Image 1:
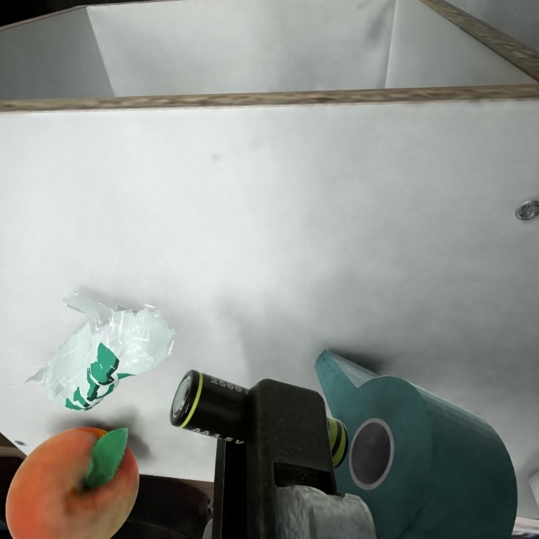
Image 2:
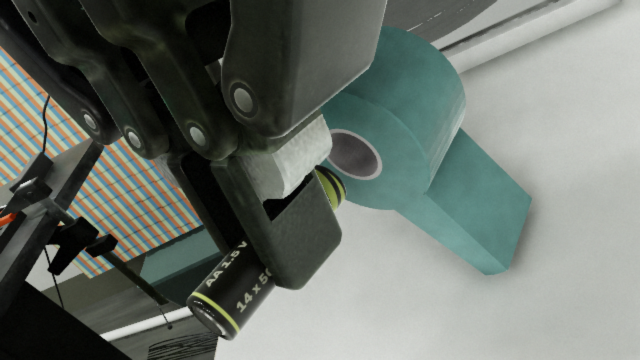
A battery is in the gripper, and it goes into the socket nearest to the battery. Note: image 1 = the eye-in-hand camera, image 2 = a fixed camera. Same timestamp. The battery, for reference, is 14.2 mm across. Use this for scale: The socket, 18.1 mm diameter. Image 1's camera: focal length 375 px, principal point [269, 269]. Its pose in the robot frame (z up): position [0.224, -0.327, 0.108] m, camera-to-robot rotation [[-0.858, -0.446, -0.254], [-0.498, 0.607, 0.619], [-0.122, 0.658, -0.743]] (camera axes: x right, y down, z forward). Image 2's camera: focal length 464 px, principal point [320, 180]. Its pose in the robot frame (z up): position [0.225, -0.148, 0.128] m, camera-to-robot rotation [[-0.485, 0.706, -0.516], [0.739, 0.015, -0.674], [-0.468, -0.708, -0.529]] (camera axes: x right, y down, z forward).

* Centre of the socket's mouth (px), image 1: [369, 452]
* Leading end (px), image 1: [337, 445]
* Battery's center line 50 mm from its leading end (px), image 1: [182, 396]
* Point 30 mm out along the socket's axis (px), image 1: [288, 418]
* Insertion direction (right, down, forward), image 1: [0.86, 0.45, 0.25]
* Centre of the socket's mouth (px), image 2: [350, 155]
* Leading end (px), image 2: [328, 179]
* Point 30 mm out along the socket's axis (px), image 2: [300, 231]
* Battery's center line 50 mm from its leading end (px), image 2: [210, 320]
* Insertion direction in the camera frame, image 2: [0.48, -0.71, 0.52]
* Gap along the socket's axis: 12.3 mm
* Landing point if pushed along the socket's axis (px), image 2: [348, 150]
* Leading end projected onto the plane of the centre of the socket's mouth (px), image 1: [369, 458]
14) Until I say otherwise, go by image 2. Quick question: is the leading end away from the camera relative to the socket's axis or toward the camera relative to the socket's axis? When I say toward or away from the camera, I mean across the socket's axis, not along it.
Toward
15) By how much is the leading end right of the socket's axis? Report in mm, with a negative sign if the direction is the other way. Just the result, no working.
-1.3
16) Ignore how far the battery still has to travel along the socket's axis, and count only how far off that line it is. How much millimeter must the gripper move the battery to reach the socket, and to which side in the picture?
1.3 mm to the right
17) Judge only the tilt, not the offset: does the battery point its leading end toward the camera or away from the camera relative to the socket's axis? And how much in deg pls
Away, 1.4 deg
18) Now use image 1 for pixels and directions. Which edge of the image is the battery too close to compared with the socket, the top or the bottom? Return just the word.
bottom
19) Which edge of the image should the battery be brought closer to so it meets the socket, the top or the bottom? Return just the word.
top
